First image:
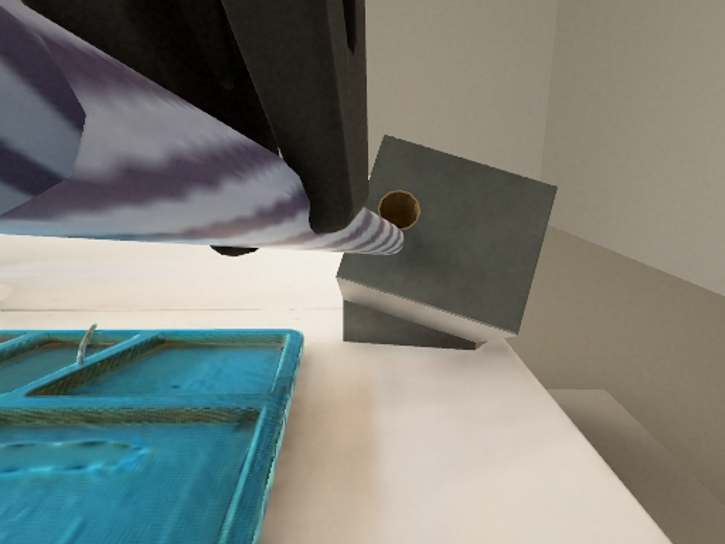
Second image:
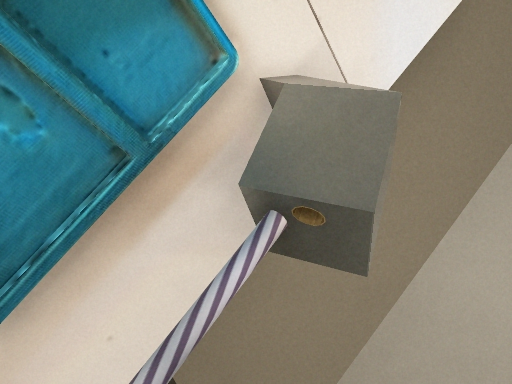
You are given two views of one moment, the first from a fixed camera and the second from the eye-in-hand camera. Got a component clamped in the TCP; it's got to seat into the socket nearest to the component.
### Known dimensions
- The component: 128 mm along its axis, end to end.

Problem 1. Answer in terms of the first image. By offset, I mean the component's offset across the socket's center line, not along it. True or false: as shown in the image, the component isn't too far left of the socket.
False

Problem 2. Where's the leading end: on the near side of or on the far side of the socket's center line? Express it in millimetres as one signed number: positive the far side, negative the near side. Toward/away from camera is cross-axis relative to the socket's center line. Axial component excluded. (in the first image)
-8.9

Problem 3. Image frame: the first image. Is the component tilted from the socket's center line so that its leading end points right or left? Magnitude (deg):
right, 7°

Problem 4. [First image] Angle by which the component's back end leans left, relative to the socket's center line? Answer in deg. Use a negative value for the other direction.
7

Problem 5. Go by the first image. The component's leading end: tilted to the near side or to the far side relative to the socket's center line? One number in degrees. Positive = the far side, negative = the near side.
14
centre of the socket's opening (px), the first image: (399, 210)
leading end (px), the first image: (389, 239)
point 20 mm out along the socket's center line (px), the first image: (405, 181)
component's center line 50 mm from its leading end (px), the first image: (346, 226)
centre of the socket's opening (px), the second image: (308, 216)
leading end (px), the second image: (277, 218)
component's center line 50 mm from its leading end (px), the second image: (166, 360)
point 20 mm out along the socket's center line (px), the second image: (288, 276)
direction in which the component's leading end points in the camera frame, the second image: [0.58, -0.68, 0.45]
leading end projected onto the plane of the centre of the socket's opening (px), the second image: (280, 210)
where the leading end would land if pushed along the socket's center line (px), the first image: (388, 242)
